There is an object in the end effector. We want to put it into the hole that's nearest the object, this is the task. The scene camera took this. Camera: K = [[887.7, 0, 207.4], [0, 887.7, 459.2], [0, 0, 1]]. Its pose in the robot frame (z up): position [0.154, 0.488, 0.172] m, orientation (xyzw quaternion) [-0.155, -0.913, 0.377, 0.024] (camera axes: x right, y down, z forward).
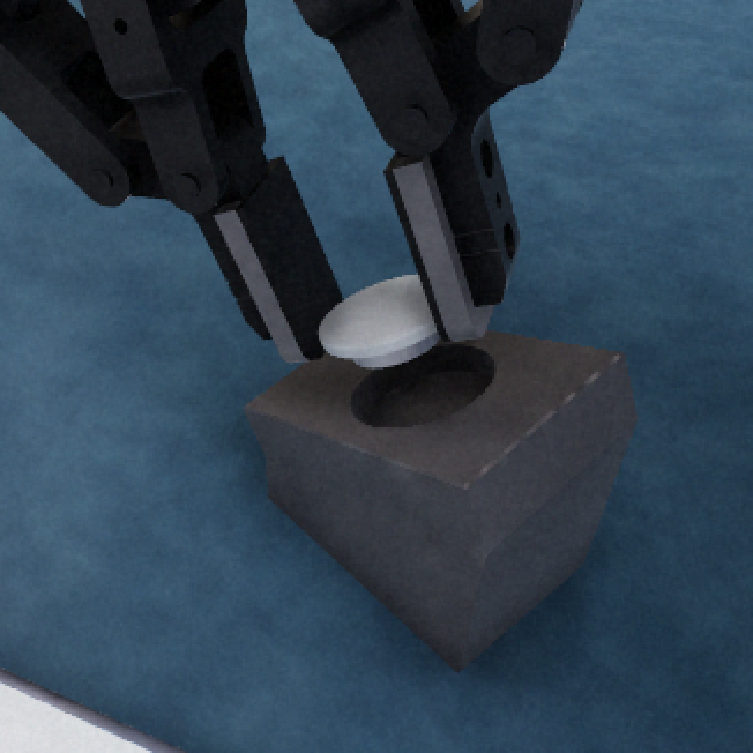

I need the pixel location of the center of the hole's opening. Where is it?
(420, 384)
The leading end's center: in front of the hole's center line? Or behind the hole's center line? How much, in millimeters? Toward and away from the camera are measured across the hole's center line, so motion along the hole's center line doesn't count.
behind, 3 mm
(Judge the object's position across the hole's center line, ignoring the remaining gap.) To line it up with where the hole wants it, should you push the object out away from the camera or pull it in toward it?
Pull in
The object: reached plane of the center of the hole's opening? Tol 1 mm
no
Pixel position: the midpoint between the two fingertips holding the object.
(381, 300)
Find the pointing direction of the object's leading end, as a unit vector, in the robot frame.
[-0.23, 0.34, -0.91]
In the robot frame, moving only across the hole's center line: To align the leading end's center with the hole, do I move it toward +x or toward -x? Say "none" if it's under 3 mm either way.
none
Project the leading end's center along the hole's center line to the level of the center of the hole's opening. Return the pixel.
(410, 381)
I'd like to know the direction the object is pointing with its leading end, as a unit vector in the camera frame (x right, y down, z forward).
[0.39, 0.80, 0.46]
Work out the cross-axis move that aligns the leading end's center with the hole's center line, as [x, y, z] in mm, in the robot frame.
[-0.9, 2.9, 1.2]
